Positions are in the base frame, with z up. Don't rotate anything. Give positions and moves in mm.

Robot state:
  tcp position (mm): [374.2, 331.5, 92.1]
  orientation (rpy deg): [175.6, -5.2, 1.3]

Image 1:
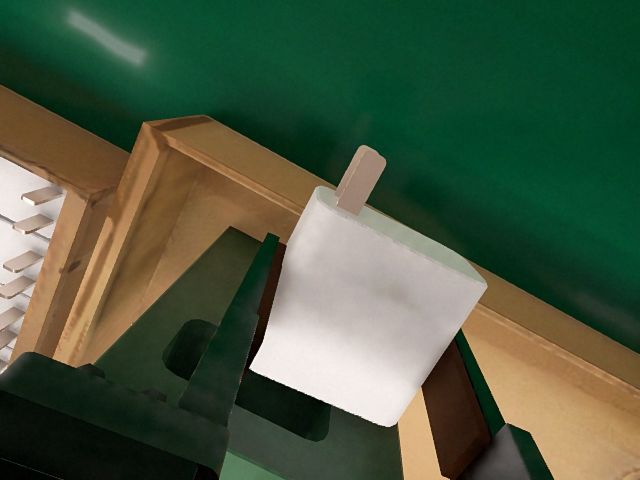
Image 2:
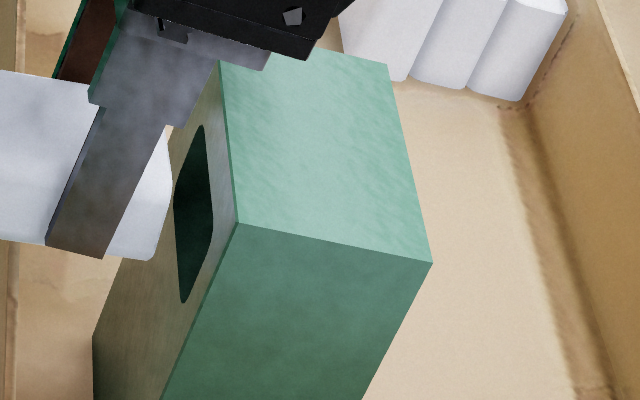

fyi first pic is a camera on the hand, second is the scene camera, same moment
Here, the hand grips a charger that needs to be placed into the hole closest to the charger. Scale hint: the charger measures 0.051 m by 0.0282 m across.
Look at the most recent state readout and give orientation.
[175.6, -5.2, 1.3]
